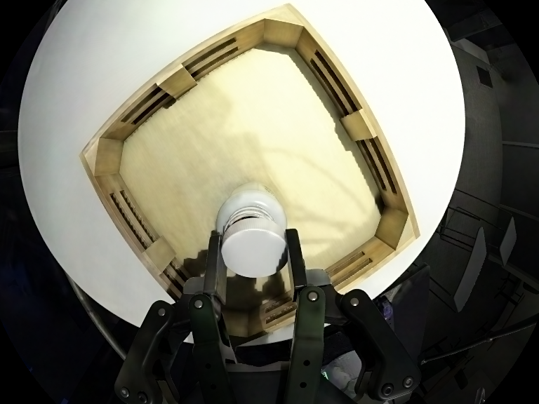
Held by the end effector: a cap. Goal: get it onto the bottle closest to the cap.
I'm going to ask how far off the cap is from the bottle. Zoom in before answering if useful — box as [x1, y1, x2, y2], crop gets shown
[180, 190, 290, 300]
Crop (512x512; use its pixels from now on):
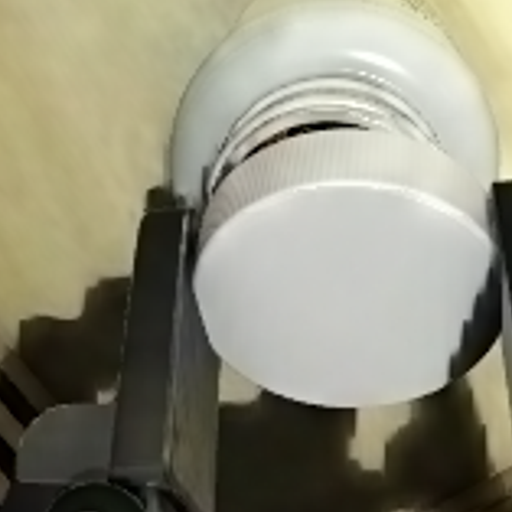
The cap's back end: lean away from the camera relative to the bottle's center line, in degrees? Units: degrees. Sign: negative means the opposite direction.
18
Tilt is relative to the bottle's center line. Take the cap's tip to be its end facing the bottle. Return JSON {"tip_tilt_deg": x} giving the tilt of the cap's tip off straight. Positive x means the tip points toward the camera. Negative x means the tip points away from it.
{"tip_tilt_deg": 18}
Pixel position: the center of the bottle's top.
[329, 228]
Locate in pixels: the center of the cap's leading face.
[351, 252]
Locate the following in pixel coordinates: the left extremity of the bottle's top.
[206, 221]
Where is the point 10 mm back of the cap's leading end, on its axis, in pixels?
[350, 304]
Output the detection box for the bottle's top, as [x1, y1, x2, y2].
[206, 110, 452, 337]
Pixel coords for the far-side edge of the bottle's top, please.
[325, 337]
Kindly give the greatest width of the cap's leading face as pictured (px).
302
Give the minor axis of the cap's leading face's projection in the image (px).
225
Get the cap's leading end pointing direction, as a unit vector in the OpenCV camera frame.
[-0.05, -0.50, 0.87]
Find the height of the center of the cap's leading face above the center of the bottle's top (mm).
8.0
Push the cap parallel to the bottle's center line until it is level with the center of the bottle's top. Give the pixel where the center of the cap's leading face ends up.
[351, 230]
